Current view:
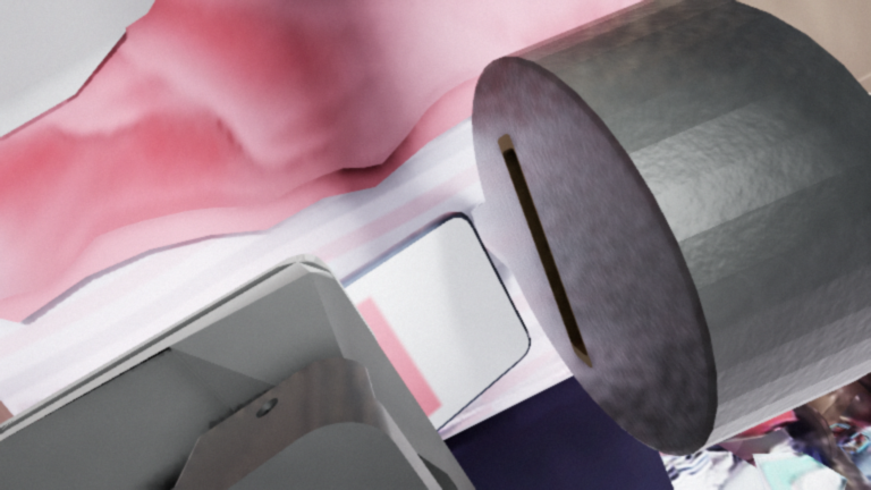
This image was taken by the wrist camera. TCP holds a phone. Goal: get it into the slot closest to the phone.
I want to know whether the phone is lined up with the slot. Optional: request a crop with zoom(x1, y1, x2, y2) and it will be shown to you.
zoom(320, 60, 700, 440)
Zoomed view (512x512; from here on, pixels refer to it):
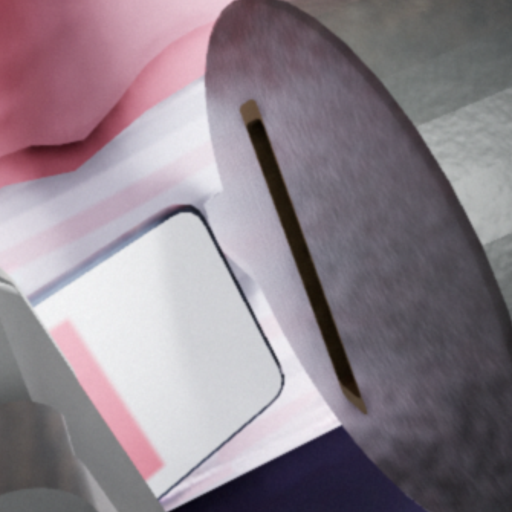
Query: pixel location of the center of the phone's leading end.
(240, 295)
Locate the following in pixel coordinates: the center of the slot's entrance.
(303, 262)
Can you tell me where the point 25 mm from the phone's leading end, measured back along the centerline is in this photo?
(180, 340)
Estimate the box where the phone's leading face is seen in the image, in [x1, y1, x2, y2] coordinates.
[190, 204, 287, 376]
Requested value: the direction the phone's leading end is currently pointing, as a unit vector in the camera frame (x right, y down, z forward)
[0.80, -0.54, 0.27]
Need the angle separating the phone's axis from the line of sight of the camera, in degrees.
69.3
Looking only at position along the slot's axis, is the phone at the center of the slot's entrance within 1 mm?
no
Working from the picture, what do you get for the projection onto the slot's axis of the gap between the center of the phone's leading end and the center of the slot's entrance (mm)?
14
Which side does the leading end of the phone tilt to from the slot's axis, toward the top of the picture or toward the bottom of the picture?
up
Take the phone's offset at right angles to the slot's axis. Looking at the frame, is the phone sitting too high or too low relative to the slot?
Too low
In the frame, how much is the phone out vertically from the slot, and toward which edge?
2 mm, toward the bottom edge
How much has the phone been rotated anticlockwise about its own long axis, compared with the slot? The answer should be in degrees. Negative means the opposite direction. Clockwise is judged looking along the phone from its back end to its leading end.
-6.6
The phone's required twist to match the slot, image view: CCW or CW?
CCW
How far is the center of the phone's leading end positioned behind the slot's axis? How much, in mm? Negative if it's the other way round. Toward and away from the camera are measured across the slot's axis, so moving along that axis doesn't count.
28
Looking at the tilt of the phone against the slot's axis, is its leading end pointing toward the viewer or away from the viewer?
away
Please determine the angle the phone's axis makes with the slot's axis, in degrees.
17.5
